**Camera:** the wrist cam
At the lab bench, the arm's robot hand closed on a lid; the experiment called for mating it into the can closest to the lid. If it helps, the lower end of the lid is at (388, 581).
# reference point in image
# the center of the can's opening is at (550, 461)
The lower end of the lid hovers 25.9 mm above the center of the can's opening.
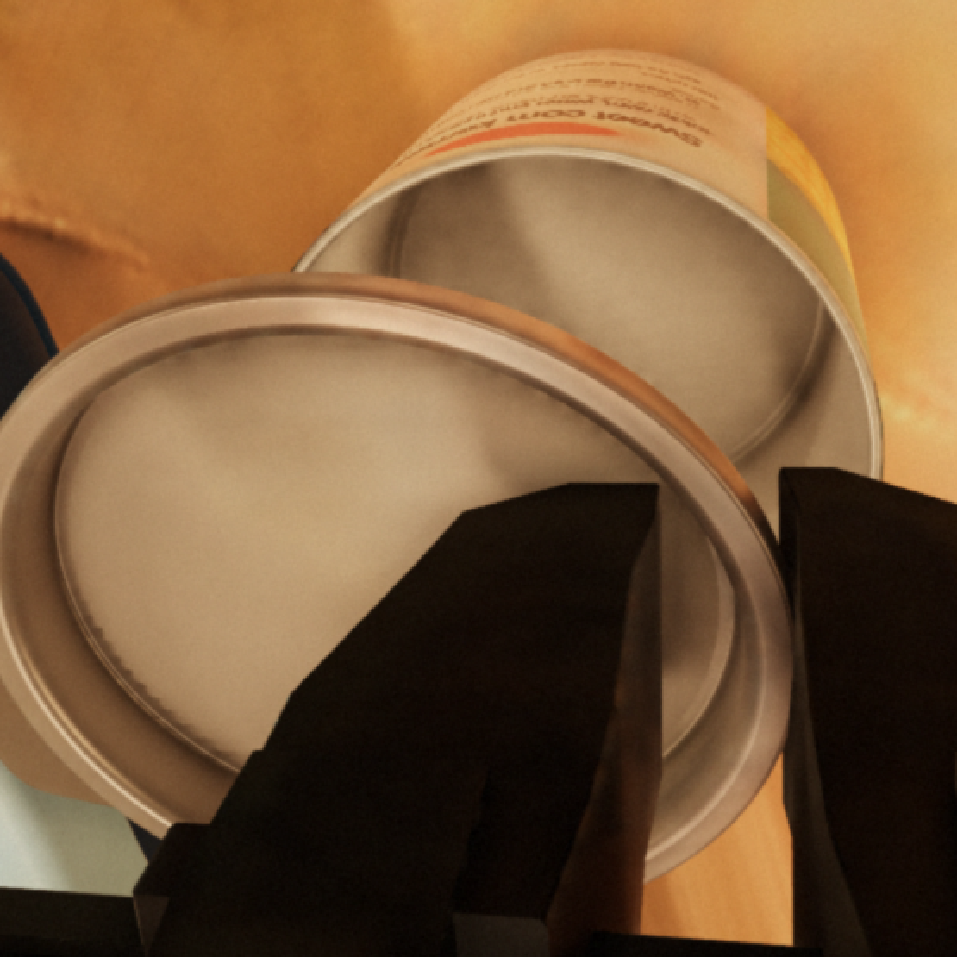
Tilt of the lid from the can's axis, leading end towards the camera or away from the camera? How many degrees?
towards, 10 degrees
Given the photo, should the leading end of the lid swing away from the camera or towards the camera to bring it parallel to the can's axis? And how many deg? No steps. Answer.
away, 10 degrees
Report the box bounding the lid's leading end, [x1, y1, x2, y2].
[58, 279, 743, 814]
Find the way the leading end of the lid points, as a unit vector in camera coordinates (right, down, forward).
[0.18, -0.57, 0.80]
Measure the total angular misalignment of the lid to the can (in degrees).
11 degrees
